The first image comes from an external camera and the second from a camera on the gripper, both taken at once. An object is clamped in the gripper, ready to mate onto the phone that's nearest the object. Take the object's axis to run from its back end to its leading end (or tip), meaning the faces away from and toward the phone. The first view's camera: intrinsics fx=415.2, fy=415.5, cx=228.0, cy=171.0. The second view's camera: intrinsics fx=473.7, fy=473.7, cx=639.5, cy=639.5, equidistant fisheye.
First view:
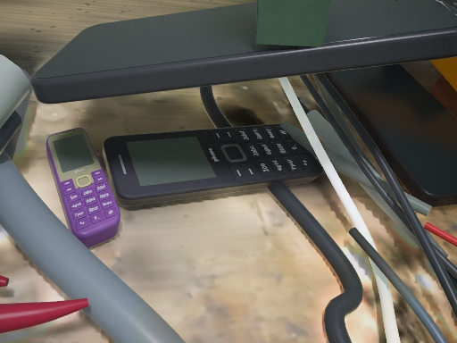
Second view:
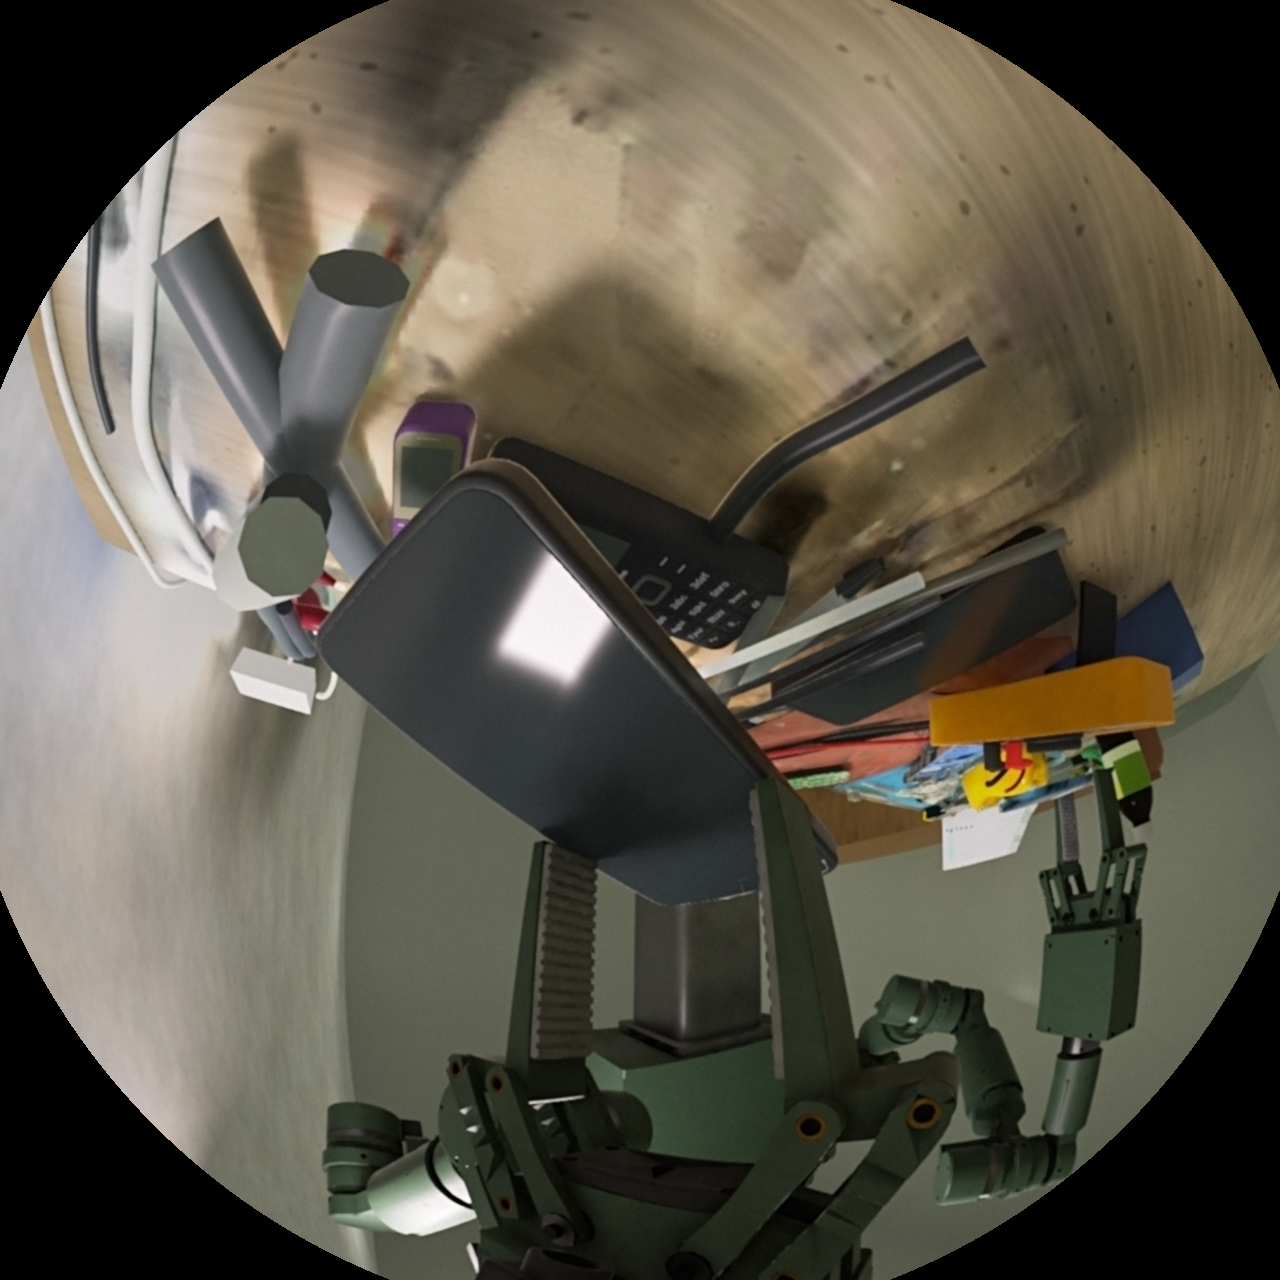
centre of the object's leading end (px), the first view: [242, 48]
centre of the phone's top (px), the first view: [212, 154]
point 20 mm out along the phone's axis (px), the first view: [218, 124]
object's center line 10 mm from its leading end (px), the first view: [239, 25]
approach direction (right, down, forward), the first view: [-0.18, 0.72, 0.67]
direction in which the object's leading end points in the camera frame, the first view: [0.14, 0.81, 0.57]
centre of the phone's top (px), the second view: [619, 579]
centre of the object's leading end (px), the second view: [617, 766]
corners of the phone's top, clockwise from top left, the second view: [486, 474], [780, 595], [706, 650], [452, 567]
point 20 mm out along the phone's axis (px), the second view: [616, 628]
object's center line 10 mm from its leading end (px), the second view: [612, 795]
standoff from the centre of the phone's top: 63.6 mm
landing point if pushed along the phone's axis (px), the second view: [624, 585]
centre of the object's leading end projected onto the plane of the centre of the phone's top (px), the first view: [219, 155]

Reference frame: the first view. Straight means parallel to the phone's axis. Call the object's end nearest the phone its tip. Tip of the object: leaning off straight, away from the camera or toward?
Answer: Toward

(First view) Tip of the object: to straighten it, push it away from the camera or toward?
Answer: Away

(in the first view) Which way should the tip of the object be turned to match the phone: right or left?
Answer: Left

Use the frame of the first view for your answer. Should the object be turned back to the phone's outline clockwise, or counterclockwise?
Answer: counterclockwise

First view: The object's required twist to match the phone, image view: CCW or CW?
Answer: CCW

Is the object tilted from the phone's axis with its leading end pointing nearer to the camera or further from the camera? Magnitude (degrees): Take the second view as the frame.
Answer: further, 19°
